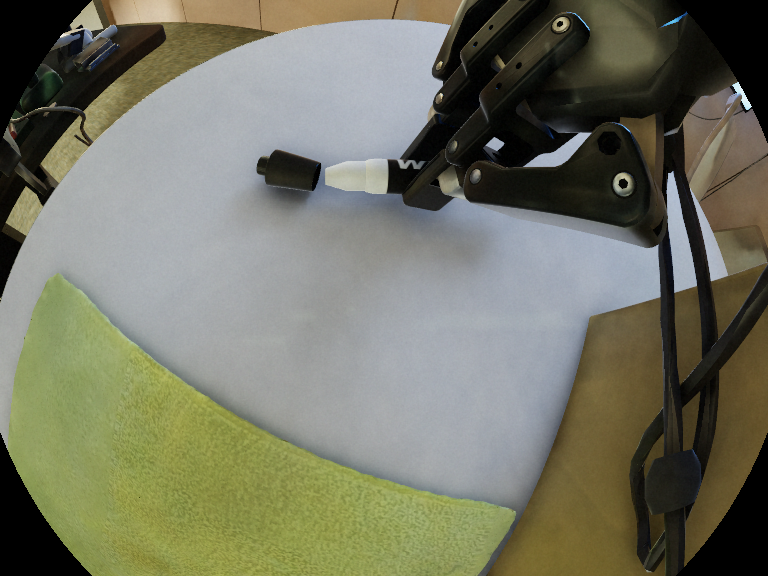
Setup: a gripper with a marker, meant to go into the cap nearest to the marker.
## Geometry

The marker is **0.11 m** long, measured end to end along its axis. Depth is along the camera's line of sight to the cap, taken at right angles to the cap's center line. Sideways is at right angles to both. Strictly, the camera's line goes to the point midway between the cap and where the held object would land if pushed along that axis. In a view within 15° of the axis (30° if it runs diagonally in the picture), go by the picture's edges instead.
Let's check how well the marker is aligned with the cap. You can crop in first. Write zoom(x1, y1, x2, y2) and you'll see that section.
zoom(270, 90, 430, 250)
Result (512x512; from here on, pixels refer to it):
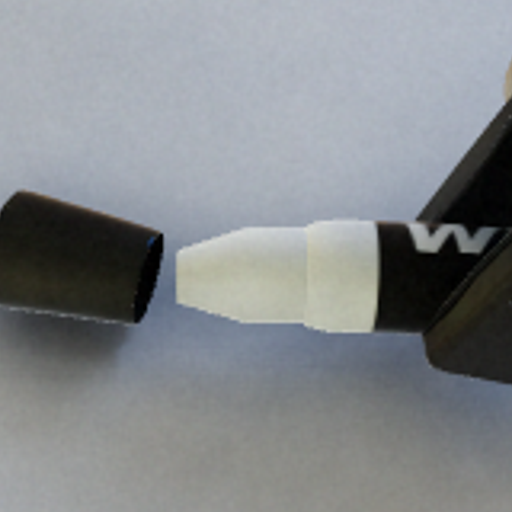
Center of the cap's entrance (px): (146,278)
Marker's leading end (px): (178,276)
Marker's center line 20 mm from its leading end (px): (313,275)
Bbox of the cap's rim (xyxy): [131, 232, 161, 323]
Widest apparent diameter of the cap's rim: 94 px
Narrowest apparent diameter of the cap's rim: 18 px
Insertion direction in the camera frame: [-0.96, -0.25, -0.15]
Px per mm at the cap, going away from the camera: 1.2
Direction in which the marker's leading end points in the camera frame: [-0.99, 0.02, -0.12]
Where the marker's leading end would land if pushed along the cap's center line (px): (144,268)
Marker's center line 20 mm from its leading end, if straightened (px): (308,310)
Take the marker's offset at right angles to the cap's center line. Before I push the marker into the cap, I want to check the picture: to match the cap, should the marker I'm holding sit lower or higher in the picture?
lower
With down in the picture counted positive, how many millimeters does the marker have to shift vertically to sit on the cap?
1 mm
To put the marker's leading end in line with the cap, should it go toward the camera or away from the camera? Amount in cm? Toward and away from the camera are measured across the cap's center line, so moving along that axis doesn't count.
Can't tell exactly from this view: somewhere between 0.5 cm toward and 0.7 cm away. A closer look or another angle would help.
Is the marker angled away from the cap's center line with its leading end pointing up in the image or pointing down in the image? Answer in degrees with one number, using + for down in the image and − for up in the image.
15.4
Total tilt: 15.9°
